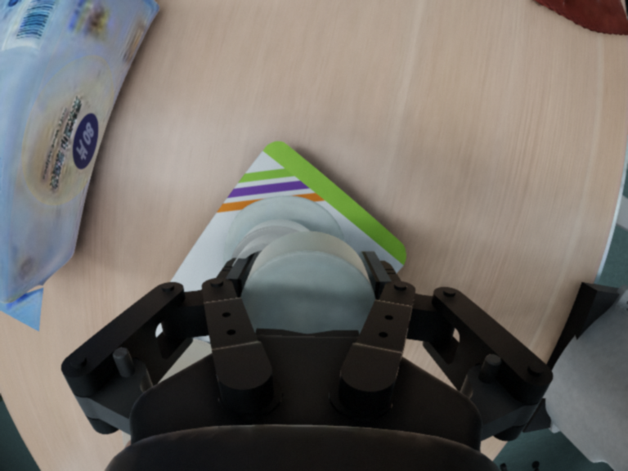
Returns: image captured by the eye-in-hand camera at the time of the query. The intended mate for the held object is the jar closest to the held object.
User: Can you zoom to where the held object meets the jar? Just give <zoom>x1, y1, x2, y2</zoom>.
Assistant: <zoom>250, 130, 510, 390</zoom>
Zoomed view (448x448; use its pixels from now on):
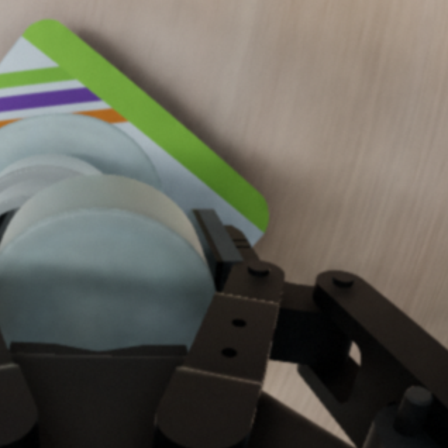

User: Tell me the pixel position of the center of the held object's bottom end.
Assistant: [100, 271]

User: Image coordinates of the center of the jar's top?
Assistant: [39, 272]

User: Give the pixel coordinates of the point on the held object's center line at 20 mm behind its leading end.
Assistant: [99, 313]

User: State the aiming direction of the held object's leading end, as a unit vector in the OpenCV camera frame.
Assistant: [-0.01, -0.32, 0.95]

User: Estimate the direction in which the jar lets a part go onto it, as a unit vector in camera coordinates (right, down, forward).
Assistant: [-0.01, -0.23, 0.97]

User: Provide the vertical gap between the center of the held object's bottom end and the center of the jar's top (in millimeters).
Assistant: 5 mm

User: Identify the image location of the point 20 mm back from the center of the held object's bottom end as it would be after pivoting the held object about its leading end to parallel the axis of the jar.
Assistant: [99, 306]

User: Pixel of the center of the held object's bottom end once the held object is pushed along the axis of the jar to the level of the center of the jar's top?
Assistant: [100, 264]

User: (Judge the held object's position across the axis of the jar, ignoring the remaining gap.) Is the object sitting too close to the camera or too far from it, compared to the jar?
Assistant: Too close

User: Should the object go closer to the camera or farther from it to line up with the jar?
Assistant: Farther

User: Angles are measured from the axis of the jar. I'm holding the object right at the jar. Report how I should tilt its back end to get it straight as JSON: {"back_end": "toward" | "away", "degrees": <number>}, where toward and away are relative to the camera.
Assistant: {"back_end": "toward", "degrees": 5}

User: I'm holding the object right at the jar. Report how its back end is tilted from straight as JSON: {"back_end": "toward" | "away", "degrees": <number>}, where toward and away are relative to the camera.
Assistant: {"back_end": "away", "degrees": 5}
